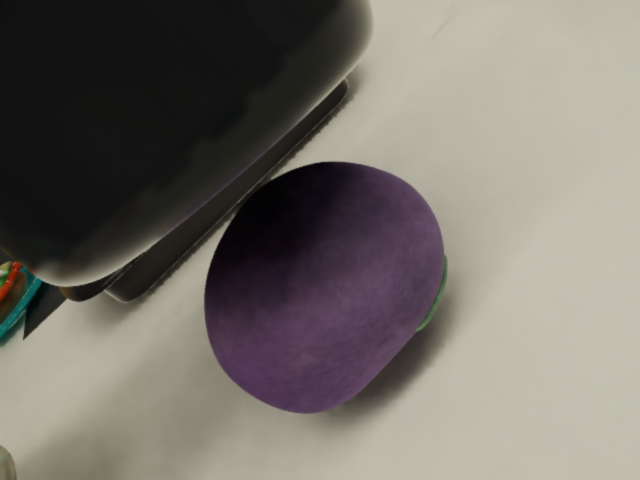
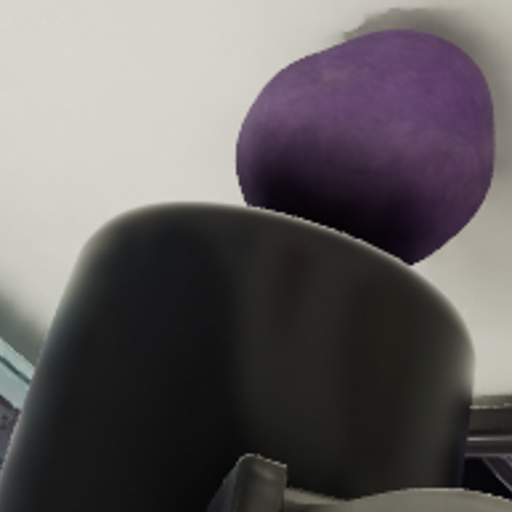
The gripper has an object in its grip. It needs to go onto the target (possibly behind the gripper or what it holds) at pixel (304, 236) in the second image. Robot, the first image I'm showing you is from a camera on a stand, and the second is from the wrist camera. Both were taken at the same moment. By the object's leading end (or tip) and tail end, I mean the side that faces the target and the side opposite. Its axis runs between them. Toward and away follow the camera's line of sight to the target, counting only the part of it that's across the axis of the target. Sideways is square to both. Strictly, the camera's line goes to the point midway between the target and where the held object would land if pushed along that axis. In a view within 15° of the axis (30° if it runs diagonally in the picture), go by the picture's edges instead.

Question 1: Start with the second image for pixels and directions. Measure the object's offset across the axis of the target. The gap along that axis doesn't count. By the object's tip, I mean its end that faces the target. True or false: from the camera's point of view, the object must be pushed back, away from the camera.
False

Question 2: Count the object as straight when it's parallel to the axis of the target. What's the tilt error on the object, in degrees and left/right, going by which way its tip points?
13° left

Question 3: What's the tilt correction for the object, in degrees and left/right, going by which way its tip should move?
13° right

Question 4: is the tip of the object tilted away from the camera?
no

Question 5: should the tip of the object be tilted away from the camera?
yes

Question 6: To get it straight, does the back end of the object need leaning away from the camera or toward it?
Toward the camera

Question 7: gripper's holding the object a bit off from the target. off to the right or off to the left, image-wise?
to the right

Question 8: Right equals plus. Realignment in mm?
-1 mm

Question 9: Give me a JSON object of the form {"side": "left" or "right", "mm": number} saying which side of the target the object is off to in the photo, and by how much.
{"side": "right", "mm": 1}
